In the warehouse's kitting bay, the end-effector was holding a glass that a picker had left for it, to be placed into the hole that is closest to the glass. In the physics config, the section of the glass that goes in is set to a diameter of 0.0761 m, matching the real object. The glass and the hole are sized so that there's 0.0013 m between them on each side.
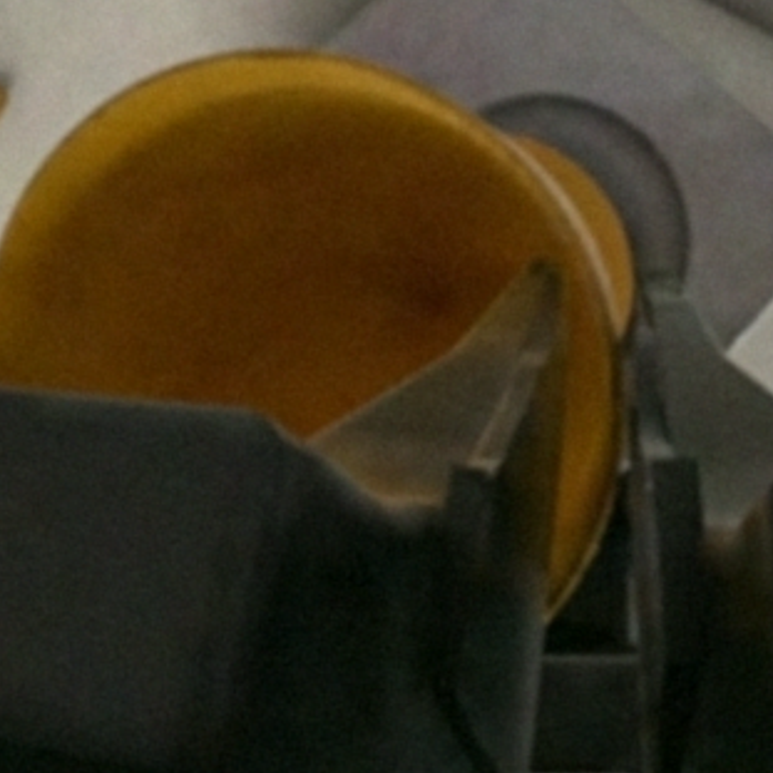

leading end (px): [483, 280]
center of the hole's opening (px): [540, 240]
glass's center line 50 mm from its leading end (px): [447, 299]
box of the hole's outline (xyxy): [397, 92, 689, 388]
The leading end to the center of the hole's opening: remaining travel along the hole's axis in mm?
Can't tell exactly from nearly end-on: probably 3 to 35 mm. A side view would settle it.
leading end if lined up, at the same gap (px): [532, 241]
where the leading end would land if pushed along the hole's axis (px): [492, 278]
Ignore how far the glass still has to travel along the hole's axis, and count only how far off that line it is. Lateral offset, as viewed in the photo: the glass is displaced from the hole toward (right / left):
Left
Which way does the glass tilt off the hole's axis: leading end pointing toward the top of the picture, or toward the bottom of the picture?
up
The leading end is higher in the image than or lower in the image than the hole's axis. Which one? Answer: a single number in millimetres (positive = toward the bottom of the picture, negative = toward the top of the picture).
+10
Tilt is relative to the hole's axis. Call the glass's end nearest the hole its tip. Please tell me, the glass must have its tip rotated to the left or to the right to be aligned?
To the right.
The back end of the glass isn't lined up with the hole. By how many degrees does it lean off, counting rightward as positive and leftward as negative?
+4°
